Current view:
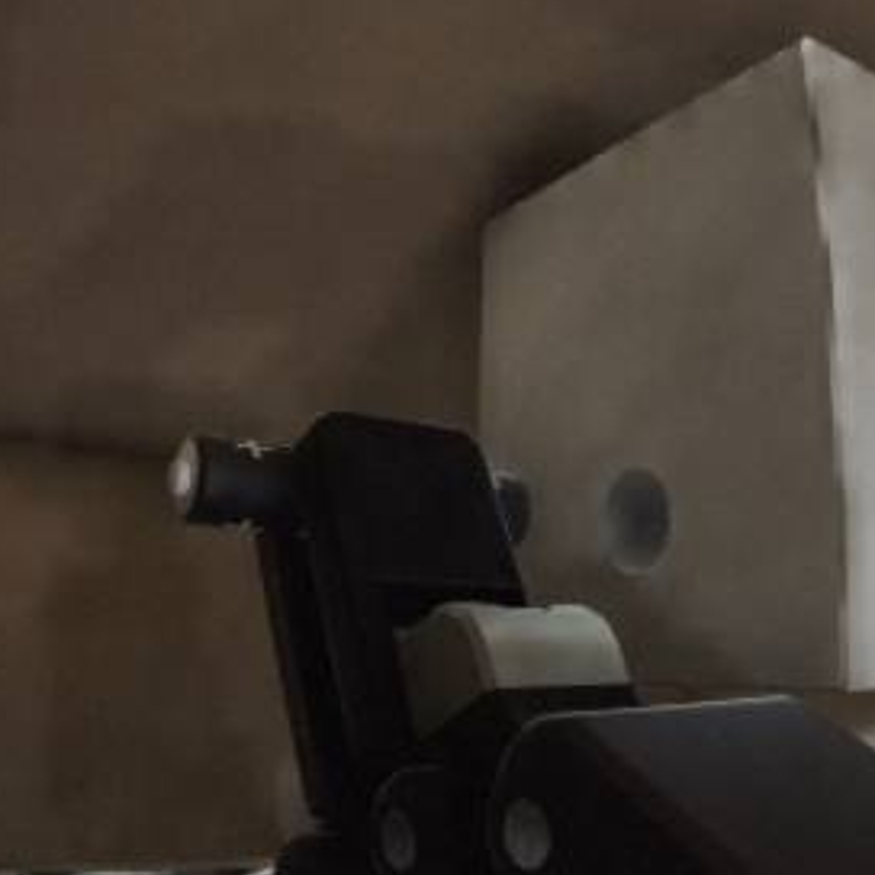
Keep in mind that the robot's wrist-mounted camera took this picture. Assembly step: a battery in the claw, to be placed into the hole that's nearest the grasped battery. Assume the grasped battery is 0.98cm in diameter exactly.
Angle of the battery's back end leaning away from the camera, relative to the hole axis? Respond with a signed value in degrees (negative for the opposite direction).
-5
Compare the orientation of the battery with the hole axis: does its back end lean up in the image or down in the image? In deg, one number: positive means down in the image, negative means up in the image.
-1
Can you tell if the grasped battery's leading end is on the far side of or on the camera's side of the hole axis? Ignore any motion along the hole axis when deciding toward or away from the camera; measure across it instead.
Far side
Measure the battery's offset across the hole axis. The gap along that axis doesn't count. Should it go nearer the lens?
Yes
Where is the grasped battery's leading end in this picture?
(509, 514)
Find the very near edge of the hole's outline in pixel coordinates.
(669, 523)
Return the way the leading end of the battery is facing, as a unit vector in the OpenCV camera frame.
[0.77, 0.13, 0.62]
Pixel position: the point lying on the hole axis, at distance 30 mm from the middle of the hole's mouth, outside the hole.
(418, 500)
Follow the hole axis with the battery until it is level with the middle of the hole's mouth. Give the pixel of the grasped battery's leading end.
(588, 521)
